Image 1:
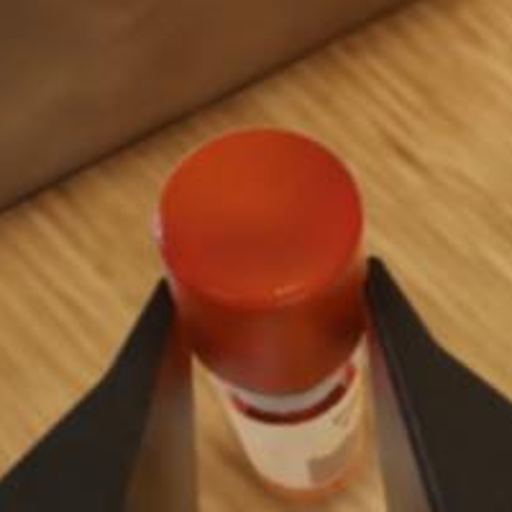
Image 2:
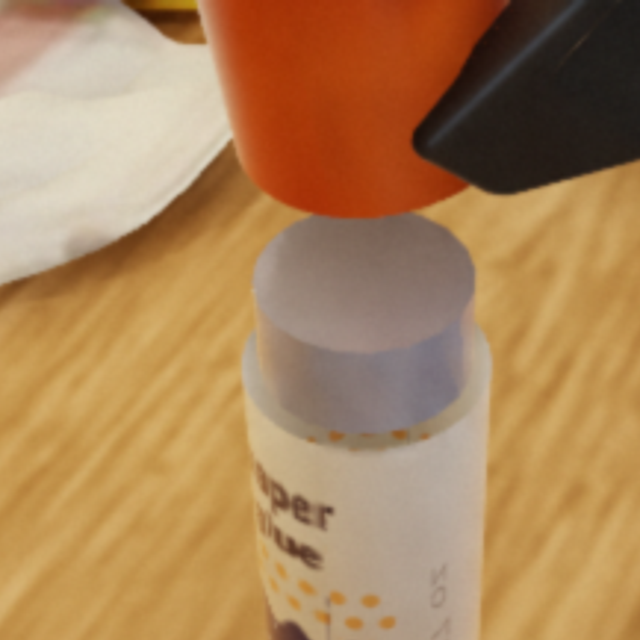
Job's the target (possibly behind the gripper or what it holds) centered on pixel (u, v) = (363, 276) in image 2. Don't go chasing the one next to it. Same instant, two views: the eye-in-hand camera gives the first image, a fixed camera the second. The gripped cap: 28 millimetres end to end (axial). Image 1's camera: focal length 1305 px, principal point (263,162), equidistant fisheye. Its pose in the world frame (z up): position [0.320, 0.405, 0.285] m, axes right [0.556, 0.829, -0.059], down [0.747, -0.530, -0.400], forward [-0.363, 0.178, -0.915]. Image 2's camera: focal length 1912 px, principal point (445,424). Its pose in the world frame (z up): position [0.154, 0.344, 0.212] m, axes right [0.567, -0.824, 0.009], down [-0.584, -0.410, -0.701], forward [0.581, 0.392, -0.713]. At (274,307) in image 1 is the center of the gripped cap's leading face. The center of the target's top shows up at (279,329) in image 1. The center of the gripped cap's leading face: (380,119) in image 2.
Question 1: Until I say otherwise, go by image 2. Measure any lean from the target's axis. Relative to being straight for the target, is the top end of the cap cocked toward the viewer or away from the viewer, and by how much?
Toward the viewer, 3°
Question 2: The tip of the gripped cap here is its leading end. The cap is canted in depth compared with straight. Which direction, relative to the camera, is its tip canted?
Away from the camera
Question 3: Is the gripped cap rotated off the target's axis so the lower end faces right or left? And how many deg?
Right, 8°
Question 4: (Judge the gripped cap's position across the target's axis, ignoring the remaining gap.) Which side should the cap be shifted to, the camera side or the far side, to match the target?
The camera side, 1 mm.
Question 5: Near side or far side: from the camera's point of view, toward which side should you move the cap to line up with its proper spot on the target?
Near side
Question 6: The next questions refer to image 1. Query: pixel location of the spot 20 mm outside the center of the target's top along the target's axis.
(272,289)
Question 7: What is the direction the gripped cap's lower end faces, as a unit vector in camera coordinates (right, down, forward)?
[0.06, 0.53, 0.84]
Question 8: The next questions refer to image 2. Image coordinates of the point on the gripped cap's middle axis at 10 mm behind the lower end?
(362,31)
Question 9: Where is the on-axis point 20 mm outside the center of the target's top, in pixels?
(359,108)
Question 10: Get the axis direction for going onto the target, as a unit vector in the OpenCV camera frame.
[-0.01, 0.70, 0.71]
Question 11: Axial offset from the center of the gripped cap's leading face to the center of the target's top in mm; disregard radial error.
18 mm
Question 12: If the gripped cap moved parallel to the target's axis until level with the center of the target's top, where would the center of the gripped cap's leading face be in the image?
(382,269)
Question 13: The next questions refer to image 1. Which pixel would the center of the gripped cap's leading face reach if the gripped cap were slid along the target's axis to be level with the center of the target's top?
(280,342)
